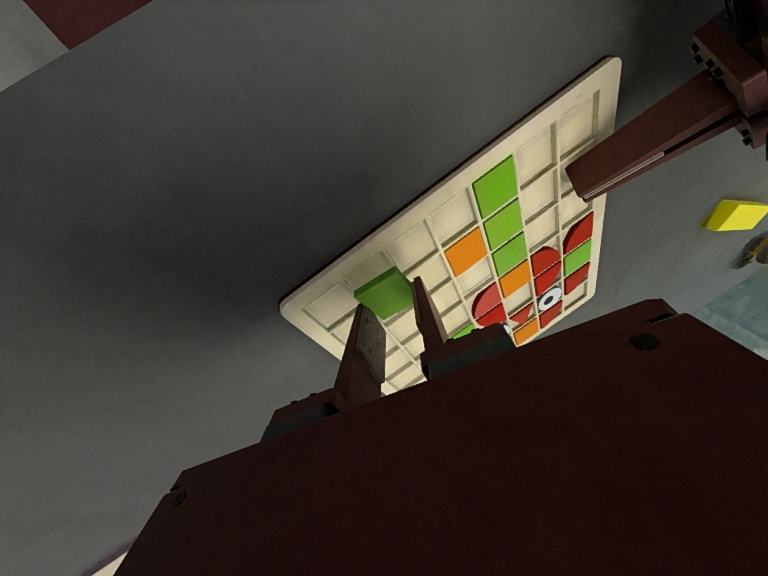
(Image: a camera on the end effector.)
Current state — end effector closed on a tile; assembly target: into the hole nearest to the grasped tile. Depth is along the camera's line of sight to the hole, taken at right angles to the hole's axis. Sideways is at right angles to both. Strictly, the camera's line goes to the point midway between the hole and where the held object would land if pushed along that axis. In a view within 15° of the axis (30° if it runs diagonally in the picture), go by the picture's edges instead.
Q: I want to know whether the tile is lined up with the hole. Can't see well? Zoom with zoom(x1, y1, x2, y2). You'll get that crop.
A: zoom(300, 170, 460, 330)
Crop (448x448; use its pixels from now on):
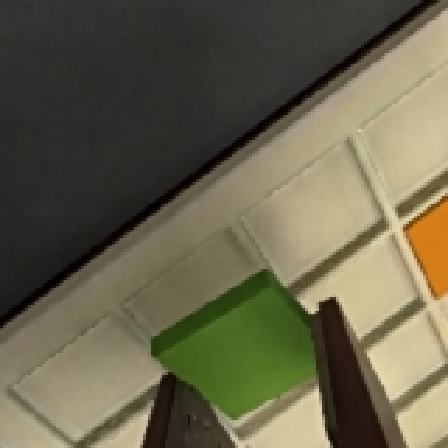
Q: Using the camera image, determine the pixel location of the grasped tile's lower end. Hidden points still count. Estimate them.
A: [246, 342]
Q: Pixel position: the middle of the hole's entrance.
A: [206, 305]
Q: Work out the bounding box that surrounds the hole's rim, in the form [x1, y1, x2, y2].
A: [120, 224, 283, 377]
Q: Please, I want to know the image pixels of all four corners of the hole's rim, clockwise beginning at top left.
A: [120, 303], [230, 224], [283, 306], [184, 377]
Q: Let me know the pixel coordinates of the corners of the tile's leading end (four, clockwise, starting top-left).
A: [148, 339], [266, 267], [338, 344], [229, 405]
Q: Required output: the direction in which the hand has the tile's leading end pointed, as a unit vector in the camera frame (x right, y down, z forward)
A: [-0.14, -0.70, 0.70]
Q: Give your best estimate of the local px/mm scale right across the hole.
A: 4.8
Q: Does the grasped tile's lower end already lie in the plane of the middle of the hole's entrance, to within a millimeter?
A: No
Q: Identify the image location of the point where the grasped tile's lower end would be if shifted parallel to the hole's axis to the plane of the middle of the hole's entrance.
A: [209, 287]
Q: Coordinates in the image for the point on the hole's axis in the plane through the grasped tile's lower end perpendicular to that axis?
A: [242, 360]
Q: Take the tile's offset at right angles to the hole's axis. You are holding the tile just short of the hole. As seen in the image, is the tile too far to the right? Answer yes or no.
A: Yes
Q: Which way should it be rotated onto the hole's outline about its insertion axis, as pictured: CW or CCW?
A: CW
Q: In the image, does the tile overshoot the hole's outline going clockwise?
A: No.
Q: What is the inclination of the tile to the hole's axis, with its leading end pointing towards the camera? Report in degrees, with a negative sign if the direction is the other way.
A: 0
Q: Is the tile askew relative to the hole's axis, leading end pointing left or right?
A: Right
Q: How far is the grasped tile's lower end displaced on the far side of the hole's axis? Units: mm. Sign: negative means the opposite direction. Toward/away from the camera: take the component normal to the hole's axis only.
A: -3
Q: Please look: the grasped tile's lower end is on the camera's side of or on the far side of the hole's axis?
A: Camera's side
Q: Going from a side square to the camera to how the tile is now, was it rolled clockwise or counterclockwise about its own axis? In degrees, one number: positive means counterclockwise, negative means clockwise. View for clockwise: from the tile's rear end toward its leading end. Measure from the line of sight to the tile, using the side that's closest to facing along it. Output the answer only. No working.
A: 26
